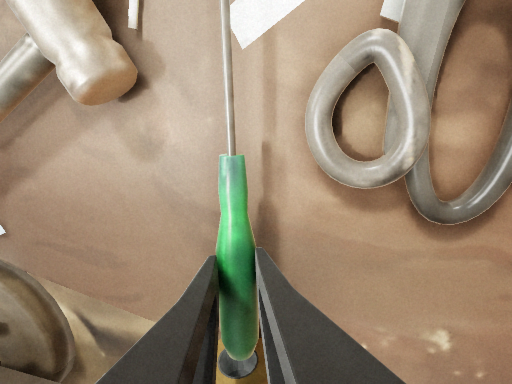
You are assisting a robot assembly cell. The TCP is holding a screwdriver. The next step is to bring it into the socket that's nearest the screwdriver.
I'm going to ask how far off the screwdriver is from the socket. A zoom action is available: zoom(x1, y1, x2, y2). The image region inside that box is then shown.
zoom(180, 194, 370, 384)
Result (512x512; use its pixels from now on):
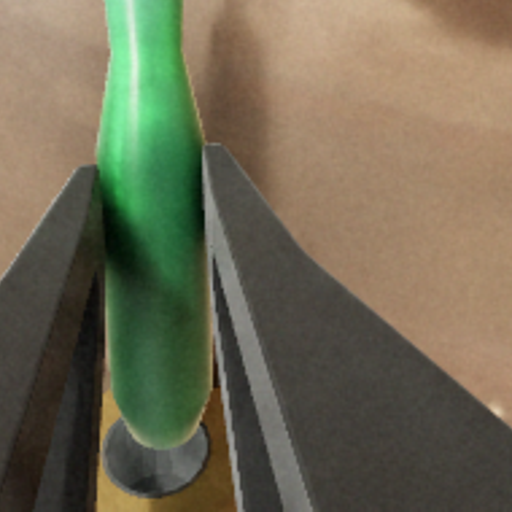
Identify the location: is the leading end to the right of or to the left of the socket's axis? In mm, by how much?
2 mm right
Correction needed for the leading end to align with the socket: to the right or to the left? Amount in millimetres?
2 mm left
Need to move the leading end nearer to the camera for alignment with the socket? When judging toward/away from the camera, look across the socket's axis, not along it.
No
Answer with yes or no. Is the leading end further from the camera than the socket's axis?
No
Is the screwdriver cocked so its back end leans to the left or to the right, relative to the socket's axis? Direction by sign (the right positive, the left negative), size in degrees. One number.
0
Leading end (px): (164, 422)
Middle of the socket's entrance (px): (156, 447)
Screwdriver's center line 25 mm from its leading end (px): (158, 299)
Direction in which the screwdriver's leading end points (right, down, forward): [0.02, 0.96, 0.28]
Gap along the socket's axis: 8 mm
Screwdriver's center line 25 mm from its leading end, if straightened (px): (157, 299)
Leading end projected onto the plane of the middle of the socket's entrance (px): (165, 458)
